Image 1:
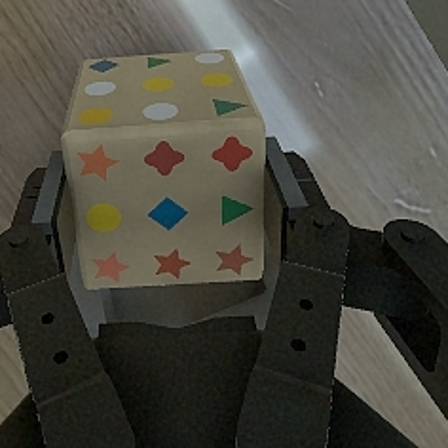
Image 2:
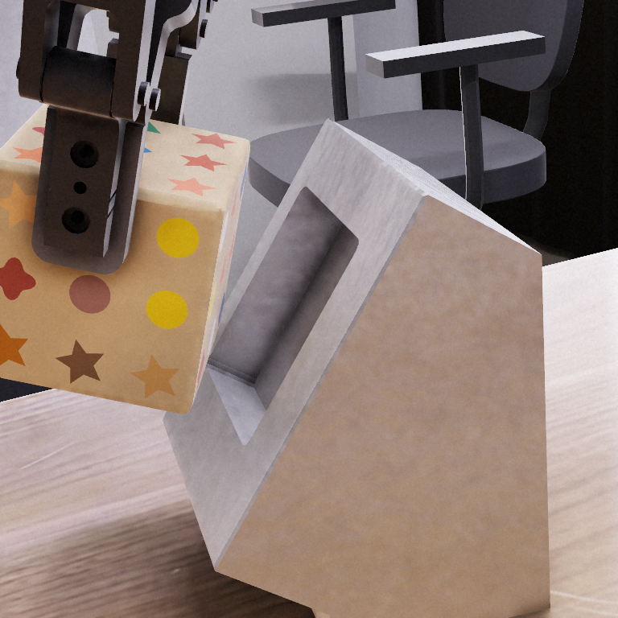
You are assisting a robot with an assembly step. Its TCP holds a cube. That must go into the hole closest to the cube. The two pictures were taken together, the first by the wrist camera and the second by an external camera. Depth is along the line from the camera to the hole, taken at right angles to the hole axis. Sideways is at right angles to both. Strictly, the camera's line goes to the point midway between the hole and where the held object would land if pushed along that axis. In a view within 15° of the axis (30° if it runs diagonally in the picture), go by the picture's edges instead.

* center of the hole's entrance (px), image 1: [166, 248]
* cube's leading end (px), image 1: [168, 227]
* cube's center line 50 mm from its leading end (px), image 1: [159, 105]
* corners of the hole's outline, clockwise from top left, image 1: [84, 214], [210, 161], [269, 290], [112, 355]
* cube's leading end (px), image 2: [222, 272]
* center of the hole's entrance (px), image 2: [276, 308]
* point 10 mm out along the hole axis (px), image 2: [243, 293]
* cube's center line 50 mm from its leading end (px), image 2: [35, 235]
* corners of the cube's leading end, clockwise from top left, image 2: [253, 139], [220, 324], [189, 417], [224, 208]
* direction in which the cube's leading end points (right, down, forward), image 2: [0.98, 0.20, 0.00]
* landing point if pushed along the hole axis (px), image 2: [275, 297]
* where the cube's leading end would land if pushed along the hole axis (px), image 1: [179, 247]

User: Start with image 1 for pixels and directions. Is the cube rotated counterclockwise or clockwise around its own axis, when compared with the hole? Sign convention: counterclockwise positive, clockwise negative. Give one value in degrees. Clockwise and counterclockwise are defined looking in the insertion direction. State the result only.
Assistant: -10.9

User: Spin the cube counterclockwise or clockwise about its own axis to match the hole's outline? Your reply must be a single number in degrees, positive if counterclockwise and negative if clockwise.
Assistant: 10.9

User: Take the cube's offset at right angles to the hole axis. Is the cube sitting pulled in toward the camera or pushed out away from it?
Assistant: Pulled in toward the camera, 2.4 mm.

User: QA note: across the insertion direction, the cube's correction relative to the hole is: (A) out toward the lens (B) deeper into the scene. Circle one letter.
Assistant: B

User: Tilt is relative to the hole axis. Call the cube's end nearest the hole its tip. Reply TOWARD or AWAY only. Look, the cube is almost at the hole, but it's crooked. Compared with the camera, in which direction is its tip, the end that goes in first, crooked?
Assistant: TOWARD

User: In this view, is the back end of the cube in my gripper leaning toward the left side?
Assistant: No

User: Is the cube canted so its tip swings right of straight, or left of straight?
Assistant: Left

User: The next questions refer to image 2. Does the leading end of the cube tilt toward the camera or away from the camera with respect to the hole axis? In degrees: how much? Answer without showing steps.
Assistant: toward, 20.7 deg

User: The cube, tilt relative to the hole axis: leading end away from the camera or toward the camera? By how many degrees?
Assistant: toward, 20.7 deg
